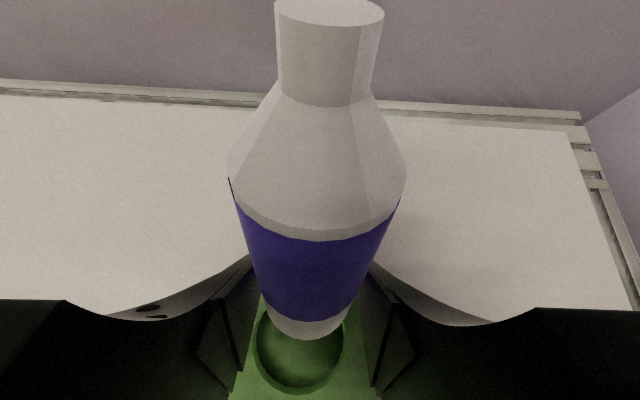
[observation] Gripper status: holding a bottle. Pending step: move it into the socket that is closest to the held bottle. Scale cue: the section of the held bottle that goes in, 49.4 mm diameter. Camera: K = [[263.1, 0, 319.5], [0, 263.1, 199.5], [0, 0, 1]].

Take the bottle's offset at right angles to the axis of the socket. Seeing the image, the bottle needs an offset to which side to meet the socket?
The left
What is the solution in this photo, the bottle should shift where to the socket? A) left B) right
A
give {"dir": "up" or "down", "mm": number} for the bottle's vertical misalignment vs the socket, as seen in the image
{"dir": "up", "mm": 24.8}
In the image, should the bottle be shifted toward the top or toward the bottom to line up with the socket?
Toward the bottom
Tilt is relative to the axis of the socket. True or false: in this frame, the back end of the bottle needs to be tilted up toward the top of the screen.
False
